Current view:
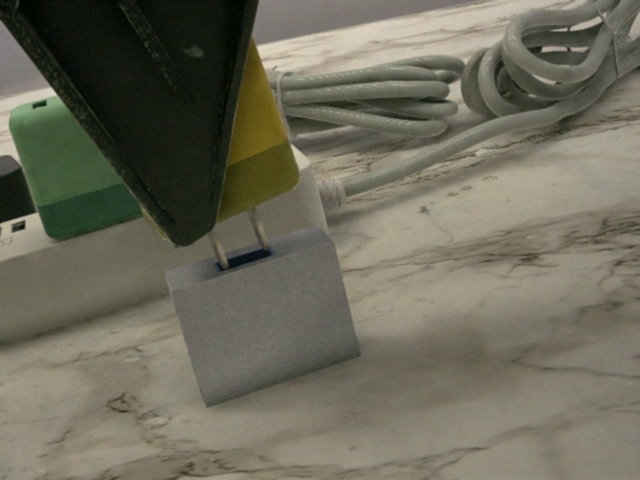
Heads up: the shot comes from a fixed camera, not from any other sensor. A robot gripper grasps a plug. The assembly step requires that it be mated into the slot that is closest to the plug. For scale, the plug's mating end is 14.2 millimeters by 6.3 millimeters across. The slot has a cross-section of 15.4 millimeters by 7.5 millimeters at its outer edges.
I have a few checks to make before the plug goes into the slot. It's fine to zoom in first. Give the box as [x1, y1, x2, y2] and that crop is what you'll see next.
[180, 190, 300, 310]
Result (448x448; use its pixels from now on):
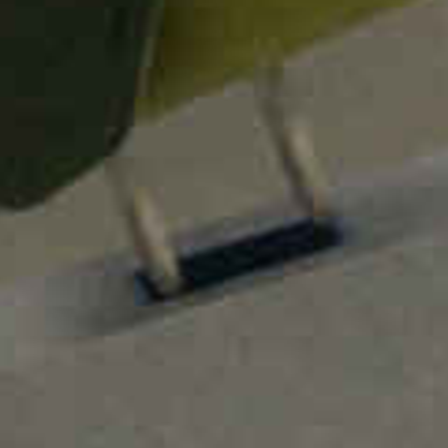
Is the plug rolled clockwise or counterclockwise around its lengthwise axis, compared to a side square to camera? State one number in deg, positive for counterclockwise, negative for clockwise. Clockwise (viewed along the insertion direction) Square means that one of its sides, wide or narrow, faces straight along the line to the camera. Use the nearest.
11
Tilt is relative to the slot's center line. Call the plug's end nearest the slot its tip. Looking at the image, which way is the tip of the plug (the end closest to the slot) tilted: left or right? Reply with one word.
right
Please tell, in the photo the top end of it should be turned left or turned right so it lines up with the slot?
right
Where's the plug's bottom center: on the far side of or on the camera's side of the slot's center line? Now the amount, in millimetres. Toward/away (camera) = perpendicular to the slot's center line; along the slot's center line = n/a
camera's side, 2.1 mm
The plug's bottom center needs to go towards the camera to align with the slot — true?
no
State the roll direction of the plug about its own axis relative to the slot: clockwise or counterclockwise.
counterclockwise
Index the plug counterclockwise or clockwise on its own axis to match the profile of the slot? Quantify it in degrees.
clockwise, 7 deg
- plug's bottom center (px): (244, 252)
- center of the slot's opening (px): (240, 257)
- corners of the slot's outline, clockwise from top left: (134, 272), (326, 213), (347, 242), (151, 304)
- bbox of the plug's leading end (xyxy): [148, 205, 340, 301]
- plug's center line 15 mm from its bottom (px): (176, 74)
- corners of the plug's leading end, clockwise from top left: (148, 282), (317, 205), (340, 222), (168, 301)
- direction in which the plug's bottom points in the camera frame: [0.31, 0.88, 0.36]
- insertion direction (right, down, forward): [0.22, 0.91, 0.35]
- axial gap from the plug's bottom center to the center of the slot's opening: 1.1 mm
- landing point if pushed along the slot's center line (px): (247, 266)
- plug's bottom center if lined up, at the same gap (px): (236, 244)
